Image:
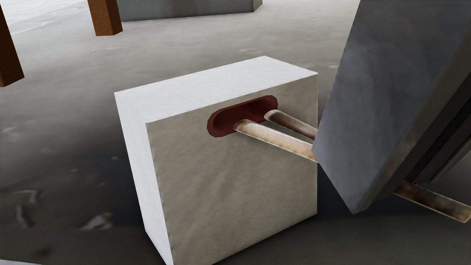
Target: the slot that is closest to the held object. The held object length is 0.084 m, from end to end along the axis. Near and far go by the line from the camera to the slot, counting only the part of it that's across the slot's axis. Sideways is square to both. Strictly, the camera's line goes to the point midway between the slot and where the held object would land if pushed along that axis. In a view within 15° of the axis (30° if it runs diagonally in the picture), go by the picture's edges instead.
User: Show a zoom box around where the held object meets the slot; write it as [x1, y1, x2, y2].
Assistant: [170, 40, 330, 200]
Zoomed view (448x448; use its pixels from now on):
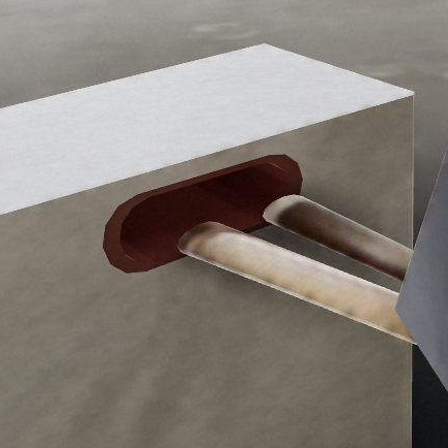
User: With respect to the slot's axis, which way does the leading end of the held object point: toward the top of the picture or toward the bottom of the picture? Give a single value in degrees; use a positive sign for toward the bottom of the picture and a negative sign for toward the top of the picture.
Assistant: 4
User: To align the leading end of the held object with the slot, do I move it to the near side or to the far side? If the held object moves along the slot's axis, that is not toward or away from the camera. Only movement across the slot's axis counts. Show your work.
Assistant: Leading end at (239, 222), slot at (207, 212)
Gap along the axis ≈ 1.6 mm
Pushed straight in, it lands at (233, 218)
Its miss has a component of 25.4 px to the far side
Scale that way ≈ 5.59 px/mm
Offset = 25.4 / 5.59 = 4.5 mm
So: Near side
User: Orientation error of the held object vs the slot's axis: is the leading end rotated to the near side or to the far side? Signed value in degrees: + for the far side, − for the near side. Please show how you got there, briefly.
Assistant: If it were straight, the held object would be seen about 39° from end-on
It's seen about 41° from end-on
Its rear end leans 41 - 39 = 2° to the far side, so its leading end points to the near side
So: -2
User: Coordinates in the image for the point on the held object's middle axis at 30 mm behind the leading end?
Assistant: (388, 286)
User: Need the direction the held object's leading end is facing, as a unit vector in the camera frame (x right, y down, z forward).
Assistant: [-0.56, -0.28, 0.78]
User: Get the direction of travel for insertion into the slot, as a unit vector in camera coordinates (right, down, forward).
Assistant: [-0.51, -0.34, 0.79]
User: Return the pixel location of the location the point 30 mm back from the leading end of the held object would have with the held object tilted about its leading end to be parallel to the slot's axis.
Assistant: (376, 299)
